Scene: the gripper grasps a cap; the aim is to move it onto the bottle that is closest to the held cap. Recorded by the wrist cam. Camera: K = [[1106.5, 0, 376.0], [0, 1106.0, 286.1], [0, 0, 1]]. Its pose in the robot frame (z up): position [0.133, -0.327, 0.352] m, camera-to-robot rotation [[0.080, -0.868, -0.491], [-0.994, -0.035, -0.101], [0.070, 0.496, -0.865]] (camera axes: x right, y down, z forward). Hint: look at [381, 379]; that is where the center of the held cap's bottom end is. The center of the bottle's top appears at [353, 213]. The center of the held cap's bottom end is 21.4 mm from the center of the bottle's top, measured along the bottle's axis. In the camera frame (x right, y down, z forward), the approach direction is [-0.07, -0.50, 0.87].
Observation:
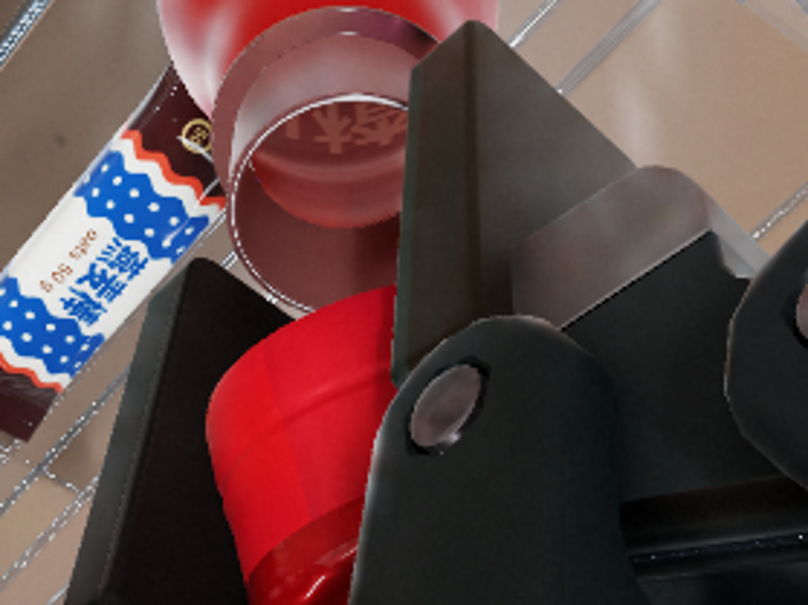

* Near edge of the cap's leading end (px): [389, 282]
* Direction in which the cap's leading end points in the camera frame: [-0.28, -0.82, 0.50]

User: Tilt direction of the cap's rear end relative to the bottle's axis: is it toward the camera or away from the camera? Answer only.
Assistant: Away

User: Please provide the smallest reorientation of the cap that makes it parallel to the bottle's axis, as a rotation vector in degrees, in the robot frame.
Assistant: [-15, 26, 0]

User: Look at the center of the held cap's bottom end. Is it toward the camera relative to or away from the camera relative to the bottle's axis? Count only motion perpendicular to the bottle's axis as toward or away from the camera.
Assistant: Away

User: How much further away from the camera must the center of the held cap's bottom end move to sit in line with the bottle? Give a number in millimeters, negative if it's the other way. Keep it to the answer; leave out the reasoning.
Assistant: -4

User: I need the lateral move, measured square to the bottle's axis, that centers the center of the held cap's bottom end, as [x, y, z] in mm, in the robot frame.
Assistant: [3.9, 1.3, 0.0]

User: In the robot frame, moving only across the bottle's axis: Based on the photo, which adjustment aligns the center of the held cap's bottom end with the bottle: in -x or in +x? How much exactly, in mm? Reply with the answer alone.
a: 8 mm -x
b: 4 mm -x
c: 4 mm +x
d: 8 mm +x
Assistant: c

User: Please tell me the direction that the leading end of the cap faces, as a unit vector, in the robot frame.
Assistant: [0.44, 0.26, -0.86]
